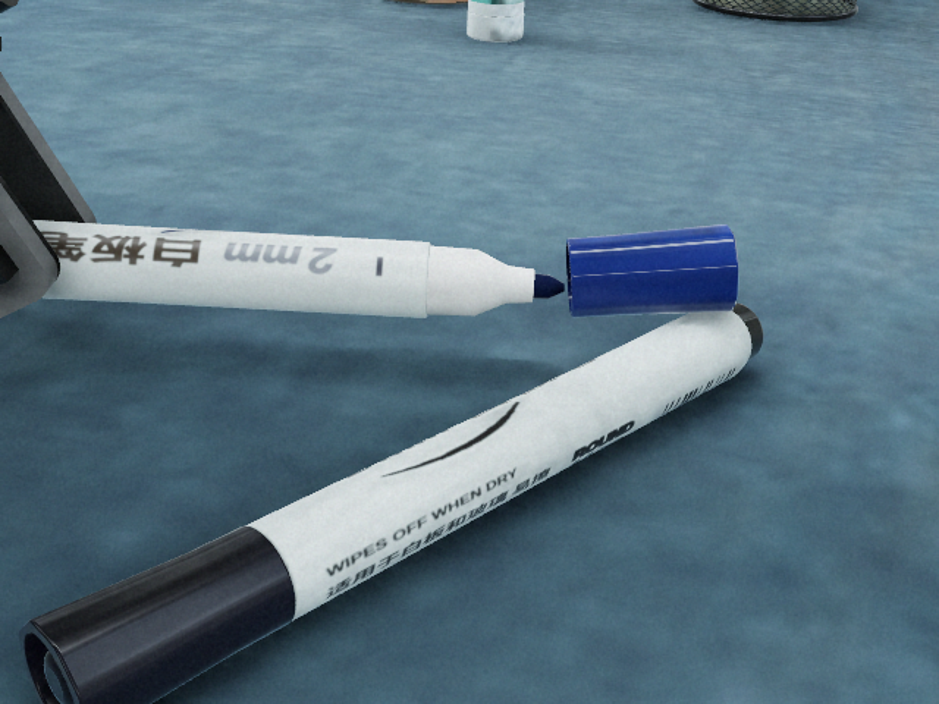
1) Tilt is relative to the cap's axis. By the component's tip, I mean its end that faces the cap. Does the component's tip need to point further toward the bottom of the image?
No
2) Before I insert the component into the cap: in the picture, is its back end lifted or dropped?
Lifted
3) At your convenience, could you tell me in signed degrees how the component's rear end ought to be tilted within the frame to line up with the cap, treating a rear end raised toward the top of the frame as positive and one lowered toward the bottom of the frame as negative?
-6.8°
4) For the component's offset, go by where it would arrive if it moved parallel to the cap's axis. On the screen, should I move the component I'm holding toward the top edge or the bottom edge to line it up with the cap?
top
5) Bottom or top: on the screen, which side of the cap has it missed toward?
bottom
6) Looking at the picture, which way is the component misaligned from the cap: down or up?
Down
